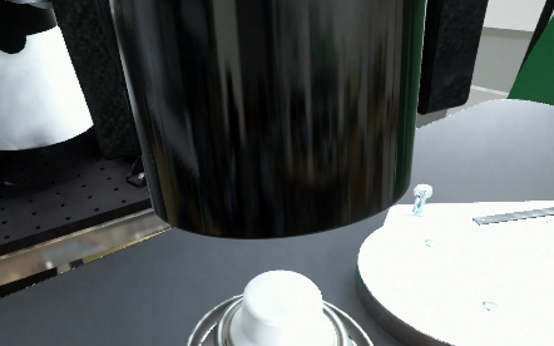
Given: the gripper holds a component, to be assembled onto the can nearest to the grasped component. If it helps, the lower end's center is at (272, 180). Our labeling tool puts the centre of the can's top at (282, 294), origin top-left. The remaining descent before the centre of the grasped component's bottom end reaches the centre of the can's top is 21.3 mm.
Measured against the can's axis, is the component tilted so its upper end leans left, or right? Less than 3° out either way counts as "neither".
Left
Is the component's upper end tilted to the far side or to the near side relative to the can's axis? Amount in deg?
8° to the far side
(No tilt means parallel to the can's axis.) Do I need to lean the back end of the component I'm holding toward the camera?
Yes.
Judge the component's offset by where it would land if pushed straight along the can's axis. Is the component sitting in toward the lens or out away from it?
out
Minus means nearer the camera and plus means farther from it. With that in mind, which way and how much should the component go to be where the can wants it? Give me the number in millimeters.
-13 mm
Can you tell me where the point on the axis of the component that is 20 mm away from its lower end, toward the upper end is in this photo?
(265, 81)
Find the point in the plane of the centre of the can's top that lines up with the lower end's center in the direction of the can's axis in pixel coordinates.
(270, 256)
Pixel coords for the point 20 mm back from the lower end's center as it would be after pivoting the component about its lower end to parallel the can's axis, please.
(274, 84)
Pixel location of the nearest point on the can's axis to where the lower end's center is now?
(286, 214)
